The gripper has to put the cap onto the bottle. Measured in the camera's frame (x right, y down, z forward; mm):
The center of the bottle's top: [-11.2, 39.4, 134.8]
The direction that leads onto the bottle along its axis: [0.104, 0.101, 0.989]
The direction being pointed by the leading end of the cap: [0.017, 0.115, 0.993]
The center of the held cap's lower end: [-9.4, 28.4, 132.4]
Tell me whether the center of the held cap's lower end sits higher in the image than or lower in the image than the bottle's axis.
higher

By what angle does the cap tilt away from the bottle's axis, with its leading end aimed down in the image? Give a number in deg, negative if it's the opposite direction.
1

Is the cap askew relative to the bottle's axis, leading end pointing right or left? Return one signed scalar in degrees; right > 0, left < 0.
-5
